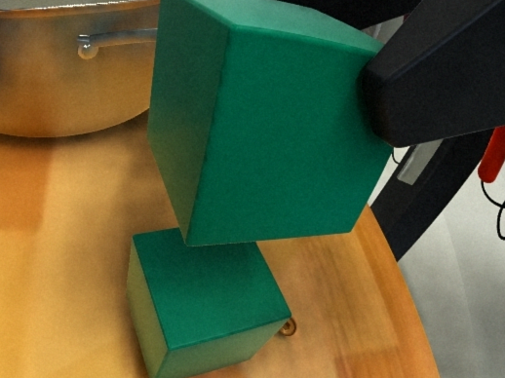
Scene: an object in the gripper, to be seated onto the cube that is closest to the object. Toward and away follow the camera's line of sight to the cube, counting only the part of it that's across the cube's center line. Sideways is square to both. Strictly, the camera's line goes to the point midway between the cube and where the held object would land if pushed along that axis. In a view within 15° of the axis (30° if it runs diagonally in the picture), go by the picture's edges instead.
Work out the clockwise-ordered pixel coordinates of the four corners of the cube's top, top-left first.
(131, 232), (243, 215), (294, 316), (168, 350)
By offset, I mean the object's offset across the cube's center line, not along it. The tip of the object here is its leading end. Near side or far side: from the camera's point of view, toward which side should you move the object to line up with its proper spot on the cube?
Near side
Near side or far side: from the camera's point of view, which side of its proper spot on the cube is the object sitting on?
Far side
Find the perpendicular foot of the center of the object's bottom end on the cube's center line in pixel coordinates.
(248, 190)
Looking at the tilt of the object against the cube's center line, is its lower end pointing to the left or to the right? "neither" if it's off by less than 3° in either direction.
right
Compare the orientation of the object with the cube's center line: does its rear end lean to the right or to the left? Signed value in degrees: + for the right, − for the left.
-4
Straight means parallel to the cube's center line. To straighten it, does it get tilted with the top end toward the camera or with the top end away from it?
Top toward
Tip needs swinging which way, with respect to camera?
Away from the camera.
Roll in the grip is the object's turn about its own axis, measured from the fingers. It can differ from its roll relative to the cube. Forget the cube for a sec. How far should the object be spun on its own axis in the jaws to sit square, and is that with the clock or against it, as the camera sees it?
7 degrees against the clock
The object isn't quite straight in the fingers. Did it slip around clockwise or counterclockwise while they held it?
It slipped around clockwise, 7 degrees.
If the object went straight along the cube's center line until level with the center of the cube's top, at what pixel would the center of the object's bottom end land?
(209, 265)
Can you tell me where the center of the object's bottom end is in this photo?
(243, 181)
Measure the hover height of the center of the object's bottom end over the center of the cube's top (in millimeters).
26.3 mm
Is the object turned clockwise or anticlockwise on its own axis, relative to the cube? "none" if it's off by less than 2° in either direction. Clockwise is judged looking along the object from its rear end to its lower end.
clockwise
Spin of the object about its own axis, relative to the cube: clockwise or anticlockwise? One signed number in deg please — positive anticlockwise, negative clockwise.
-6
